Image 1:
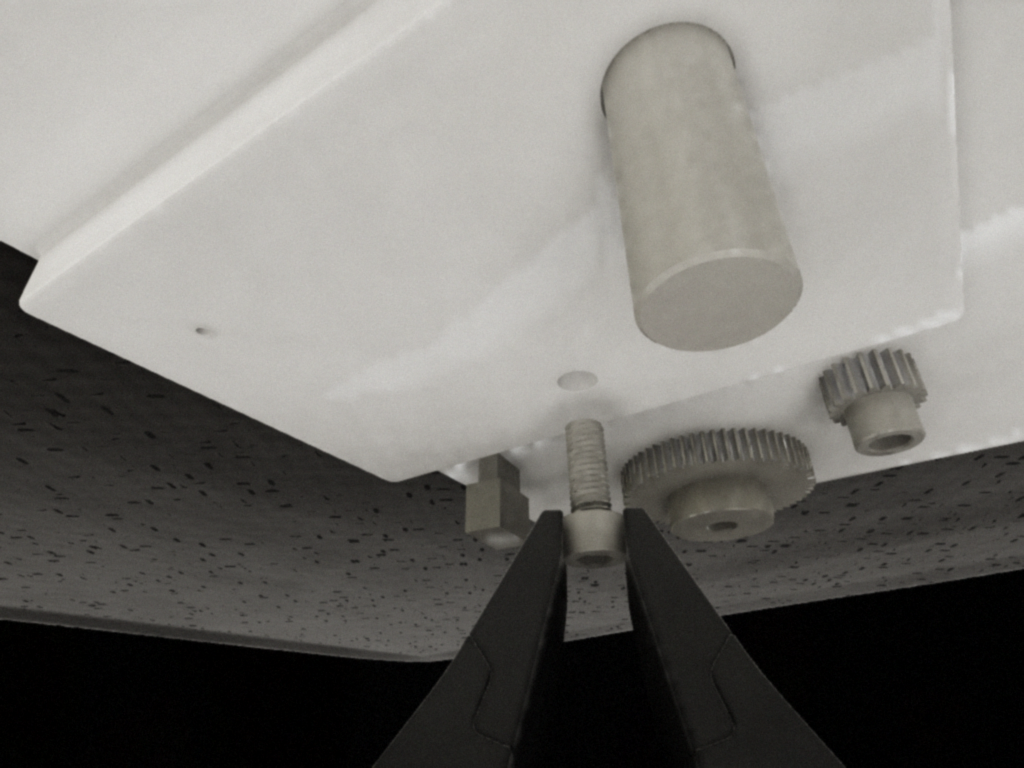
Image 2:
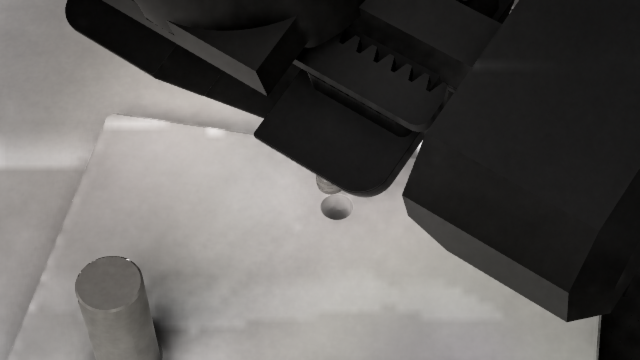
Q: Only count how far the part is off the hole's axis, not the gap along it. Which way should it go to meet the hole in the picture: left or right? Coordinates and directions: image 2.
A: Right

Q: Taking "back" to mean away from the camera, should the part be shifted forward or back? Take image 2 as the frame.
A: back

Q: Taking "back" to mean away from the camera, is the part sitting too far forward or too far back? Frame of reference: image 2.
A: too far forward
